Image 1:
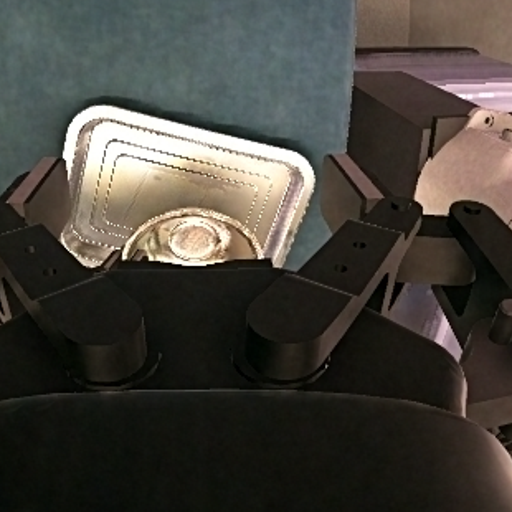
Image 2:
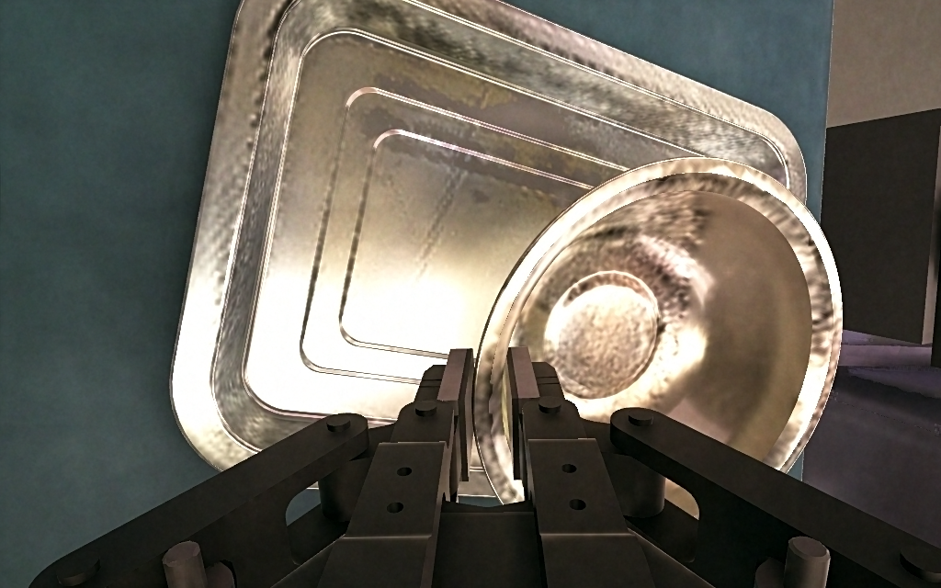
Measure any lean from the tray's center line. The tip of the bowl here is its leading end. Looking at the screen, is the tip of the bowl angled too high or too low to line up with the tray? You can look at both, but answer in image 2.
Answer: Too high
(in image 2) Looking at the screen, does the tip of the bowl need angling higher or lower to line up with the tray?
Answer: Lower
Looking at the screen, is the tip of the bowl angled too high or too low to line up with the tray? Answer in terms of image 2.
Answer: Too high
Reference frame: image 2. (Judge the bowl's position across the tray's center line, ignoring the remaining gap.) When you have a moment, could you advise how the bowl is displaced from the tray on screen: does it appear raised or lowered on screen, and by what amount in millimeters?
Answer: Lowered, 16.7 mm
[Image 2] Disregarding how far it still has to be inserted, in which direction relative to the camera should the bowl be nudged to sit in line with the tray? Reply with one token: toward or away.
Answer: toward
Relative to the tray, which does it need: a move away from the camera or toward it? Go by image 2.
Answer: toward
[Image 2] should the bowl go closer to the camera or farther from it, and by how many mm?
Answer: closer to the camera, 21.1 mm
